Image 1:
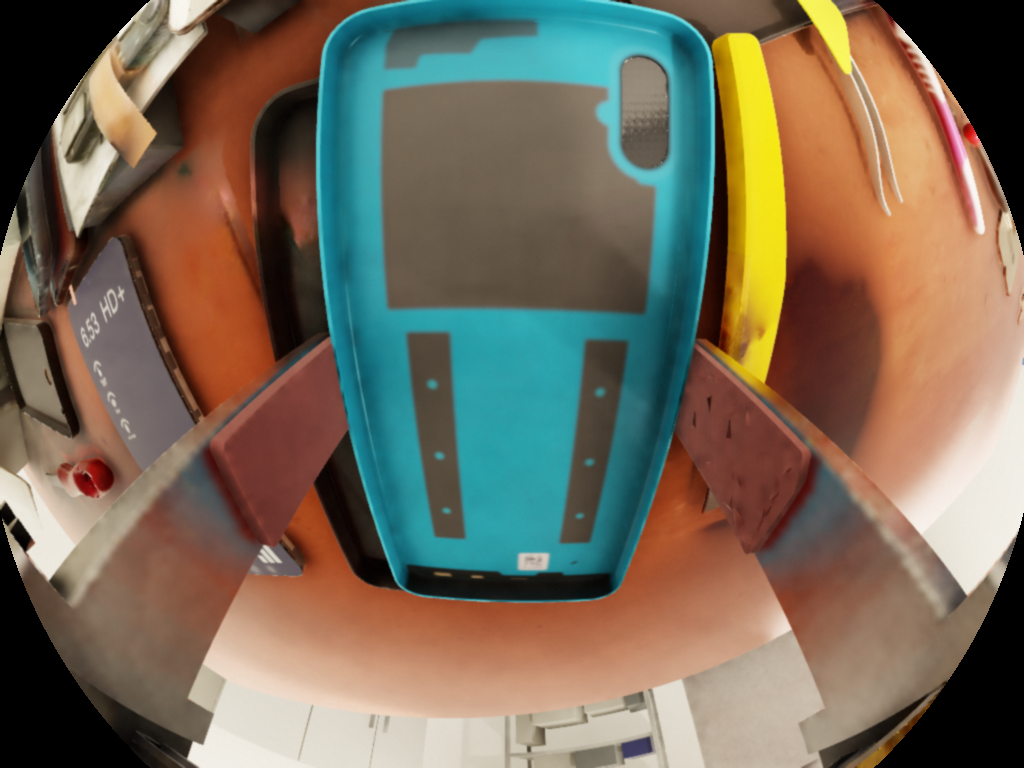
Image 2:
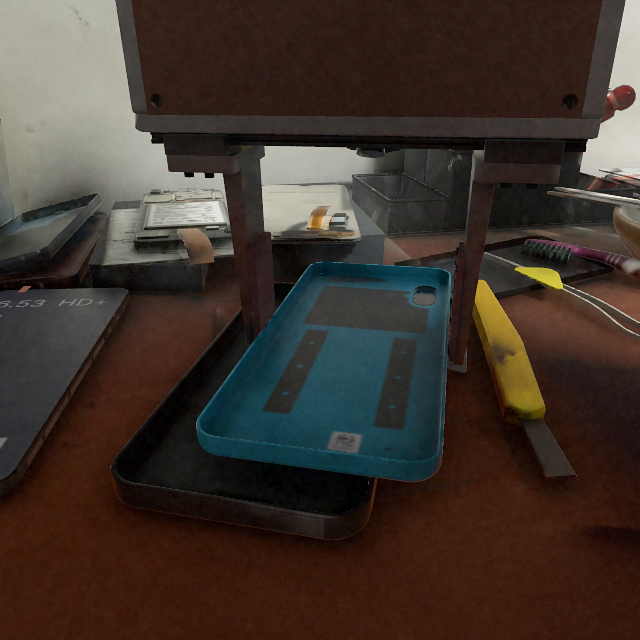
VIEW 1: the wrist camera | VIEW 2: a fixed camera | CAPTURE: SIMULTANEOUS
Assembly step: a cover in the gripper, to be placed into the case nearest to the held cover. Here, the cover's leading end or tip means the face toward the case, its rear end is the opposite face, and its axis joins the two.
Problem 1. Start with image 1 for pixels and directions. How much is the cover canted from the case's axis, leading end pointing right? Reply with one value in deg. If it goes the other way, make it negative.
+1.0
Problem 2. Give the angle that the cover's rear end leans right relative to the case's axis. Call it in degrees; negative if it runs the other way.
-1.0
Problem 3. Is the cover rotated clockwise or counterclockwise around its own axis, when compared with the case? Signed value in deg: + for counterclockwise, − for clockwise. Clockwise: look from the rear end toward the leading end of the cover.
-0.8
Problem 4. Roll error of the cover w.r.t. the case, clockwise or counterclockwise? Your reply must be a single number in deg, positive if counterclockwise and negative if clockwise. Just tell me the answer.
-0.8
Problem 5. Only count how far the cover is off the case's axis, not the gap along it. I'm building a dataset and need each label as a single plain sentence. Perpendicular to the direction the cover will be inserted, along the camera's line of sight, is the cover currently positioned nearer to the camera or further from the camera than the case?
It is positioned nearer to the camera.
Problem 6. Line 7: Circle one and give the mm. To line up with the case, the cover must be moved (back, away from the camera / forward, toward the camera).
Back, away from the camera, 17.0 mm
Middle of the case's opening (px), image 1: (422, 412)
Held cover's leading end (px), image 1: (511, 374)
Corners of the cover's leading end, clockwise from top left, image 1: (344, 34), (690, 40), (610, 579), (405, 575)
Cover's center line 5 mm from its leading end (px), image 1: (511, 384)
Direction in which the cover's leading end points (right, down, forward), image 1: [0.01, -0.43, 0.90]
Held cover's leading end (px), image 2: (354, 346)
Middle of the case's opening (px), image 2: (297, 359)
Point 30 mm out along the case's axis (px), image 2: (296, 292)
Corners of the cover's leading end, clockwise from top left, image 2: (313, 275), (449, 283), (437, 489), (191, 455)
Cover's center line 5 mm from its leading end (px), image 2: (354, 335)
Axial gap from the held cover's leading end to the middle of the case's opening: 2.6 mm
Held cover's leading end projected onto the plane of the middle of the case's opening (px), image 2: (354, 351)
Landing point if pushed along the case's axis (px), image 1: (511, 370)
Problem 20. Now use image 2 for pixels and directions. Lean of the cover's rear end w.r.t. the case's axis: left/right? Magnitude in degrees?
1.1° left
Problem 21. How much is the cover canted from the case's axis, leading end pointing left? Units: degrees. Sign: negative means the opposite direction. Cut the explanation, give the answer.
-1.1
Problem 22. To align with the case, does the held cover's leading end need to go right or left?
Left
